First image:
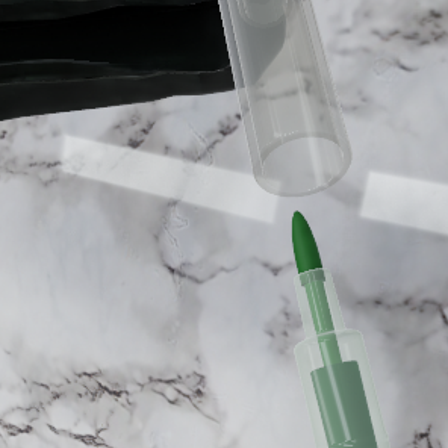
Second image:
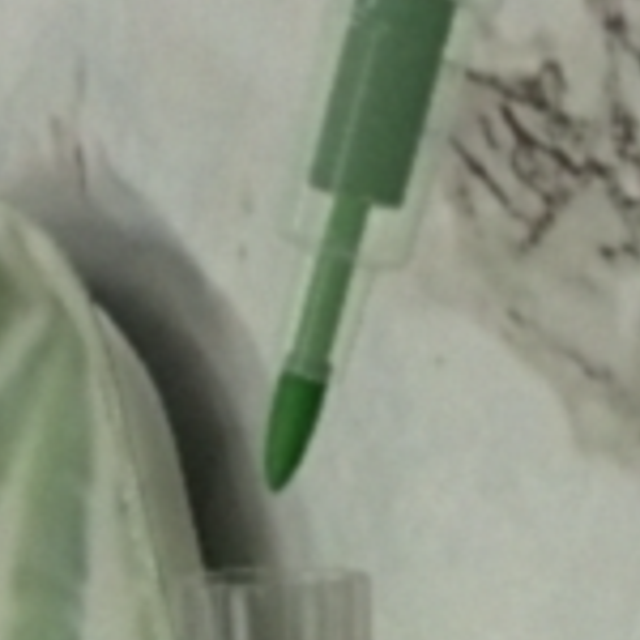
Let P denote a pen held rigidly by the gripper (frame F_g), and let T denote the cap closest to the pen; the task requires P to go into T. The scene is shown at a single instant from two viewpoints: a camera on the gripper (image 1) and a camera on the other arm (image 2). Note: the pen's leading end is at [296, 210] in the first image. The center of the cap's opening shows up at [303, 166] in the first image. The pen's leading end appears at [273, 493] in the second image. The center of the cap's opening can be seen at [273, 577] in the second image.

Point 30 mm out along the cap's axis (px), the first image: [369, 442]
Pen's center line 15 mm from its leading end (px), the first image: [331, 357]
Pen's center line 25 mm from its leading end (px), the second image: [399, 26]
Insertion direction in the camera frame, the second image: [0.02, 0.99, 0.14]
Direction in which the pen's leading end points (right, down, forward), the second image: [-0.27, 0.96, 0.08]
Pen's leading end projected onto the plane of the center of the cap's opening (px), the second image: [275, 579]
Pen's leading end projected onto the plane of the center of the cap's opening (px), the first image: [286, 170]
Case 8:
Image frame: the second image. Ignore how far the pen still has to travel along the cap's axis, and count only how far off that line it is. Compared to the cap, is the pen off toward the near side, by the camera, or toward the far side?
Toward the near side, 1.8 mm.
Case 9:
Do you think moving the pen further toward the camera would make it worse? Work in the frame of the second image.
Yes
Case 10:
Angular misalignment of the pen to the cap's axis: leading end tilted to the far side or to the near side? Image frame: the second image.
Near side
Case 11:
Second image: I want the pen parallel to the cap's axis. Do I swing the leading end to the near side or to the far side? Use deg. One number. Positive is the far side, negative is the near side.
1.7
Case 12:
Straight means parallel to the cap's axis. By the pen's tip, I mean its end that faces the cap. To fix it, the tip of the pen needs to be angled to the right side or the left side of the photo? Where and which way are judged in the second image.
It needs to be angled to the right side.
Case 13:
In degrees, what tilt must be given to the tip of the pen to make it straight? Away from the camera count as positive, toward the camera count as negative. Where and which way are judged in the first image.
+16.8°
